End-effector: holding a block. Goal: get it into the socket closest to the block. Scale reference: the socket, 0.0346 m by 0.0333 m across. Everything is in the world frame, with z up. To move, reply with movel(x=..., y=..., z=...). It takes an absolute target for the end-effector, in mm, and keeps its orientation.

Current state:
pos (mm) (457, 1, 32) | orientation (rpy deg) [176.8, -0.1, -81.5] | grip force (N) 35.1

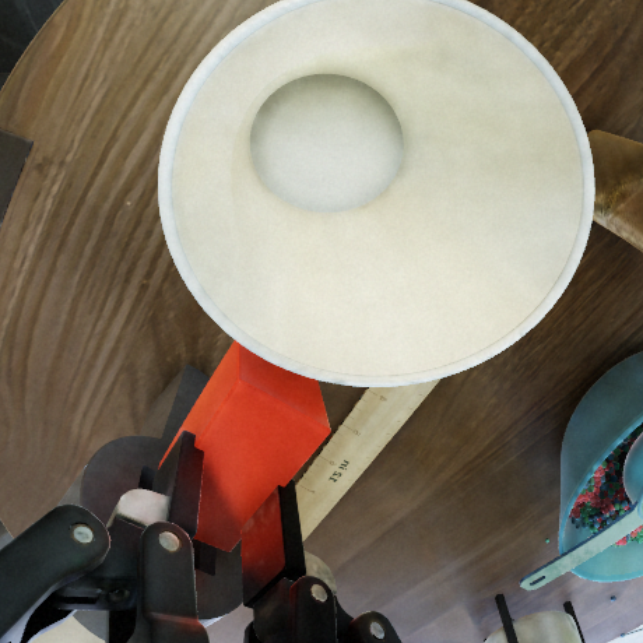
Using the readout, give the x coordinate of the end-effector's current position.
457 mm
